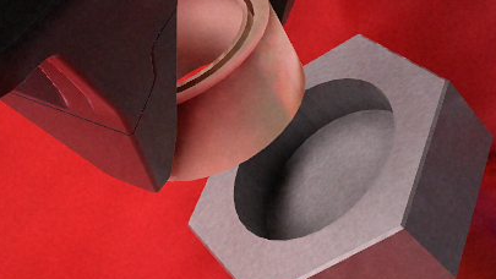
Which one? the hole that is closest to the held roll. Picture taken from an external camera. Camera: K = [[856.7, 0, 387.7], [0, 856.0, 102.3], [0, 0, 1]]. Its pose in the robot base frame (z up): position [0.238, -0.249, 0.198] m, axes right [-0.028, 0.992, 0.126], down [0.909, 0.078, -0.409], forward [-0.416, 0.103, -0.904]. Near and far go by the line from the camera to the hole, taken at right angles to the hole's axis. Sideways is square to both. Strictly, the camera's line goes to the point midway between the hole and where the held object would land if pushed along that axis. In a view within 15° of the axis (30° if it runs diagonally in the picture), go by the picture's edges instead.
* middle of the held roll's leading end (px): [214, 108]
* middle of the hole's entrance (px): [310, 155]
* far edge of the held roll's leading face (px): [174, 67]
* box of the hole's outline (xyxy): [233, 78, 393, 240]
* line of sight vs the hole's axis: 51°
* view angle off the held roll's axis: 52°
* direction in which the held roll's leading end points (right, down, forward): [0.29, 0.67, 0.68]
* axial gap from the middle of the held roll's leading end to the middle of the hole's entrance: 18 mm
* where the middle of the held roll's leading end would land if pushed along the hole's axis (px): [273, 161]
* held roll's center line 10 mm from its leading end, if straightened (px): [178, 76]
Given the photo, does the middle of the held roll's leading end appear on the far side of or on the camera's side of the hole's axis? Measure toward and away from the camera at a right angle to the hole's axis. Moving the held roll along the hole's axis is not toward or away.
far side
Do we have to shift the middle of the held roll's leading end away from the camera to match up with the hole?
no
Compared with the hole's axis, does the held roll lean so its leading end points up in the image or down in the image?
down
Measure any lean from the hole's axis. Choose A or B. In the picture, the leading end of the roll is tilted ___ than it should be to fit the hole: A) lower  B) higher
A
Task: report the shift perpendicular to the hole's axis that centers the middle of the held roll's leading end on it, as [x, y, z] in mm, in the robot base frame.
[0.5, 7.2, 6.1]
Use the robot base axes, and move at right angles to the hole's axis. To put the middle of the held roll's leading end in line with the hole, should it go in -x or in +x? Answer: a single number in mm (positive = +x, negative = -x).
0
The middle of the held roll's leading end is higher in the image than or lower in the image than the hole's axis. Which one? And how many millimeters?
6 mm lower
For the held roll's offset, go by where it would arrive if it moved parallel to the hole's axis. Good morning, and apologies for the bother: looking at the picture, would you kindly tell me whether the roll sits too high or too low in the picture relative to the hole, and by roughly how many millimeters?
Too low, by 6 mm
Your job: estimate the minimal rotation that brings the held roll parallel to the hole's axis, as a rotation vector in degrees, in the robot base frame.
[12, 2, 6]
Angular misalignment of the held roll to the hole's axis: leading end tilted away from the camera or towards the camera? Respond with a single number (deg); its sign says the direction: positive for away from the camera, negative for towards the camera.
6
